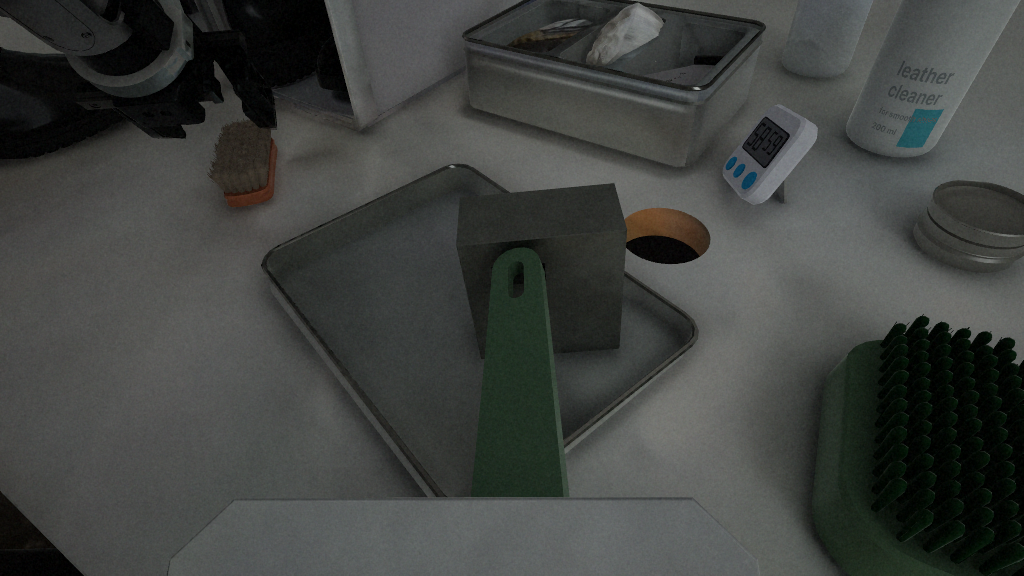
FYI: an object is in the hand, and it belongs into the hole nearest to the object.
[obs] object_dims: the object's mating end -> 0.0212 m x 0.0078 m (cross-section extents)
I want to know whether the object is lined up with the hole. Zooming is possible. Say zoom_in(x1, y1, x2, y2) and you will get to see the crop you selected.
zoom_in(350, 170, 630, 450)
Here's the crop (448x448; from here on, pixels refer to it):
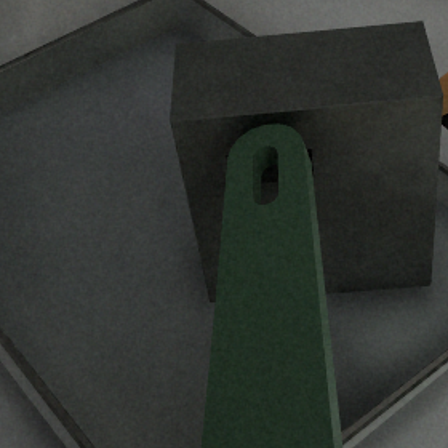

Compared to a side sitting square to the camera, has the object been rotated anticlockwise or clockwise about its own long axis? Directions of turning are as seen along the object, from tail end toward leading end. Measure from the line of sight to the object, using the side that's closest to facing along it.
anticlockwise

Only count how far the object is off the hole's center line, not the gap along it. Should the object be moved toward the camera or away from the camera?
away from the camera

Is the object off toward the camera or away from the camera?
toward the camera

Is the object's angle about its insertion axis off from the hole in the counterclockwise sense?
Yes.

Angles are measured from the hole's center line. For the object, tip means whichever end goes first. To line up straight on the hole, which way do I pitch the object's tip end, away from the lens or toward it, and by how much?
Away from the lens, 5.0°

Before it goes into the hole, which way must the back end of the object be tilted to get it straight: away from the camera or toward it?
The back end must be tilted 5.0° toward the camera.

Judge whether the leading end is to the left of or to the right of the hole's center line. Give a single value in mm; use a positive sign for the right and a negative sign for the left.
+0.7

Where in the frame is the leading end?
(269, 134)

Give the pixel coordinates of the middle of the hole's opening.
(268, 167)

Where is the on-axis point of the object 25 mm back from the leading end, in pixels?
(269, 204)

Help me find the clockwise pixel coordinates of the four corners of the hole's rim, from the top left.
(221, 155), (311, 148), (314, 179), (226, 186)

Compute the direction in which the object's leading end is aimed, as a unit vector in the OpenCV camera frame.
[0.00, -0.76, 0.65]

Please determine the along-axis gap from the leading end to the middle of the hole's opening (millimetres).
2.3

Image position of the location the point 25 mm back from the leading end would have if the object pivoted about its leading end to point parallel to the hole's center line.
(272, 198)

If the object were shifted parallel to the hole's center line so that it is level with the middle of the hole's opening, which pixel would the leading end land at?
(269, 128)
